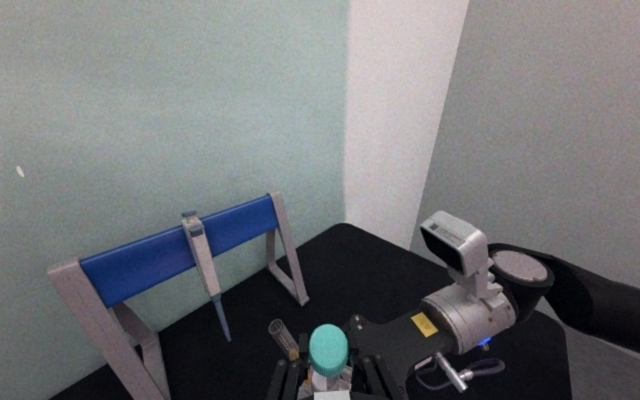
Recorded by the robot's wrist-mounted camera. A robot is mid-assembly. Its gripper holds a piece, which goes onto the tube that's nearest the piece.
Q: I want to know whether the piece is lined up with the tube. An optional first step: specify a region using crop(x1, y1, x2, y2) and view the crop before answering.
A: crop(260, 290, 370, 400)
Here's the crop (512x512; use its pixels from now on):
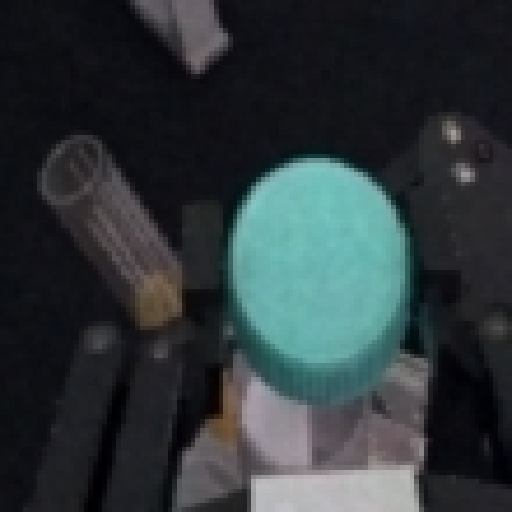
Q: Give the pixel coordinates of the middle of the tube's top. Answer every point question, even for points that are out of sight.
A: (300, 380)
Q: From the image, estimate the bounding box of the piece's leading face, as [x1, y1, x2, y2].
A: [226, 186, 409, 406]
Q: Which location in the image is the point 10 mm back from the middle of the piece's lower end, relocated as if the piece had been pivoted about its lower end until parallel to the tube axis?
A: (317, 257)
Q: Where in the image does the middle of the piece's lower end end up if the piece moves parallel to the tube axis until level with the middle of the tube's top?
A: (317, 365)
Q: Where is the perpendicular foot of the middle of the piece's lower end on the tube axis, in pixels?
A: (299, 302)
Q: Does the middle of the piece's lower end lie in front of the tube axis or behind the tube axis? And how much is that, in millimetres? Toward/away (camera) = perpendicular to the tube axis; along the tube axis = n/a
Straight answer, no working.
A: 2.5 mm behind
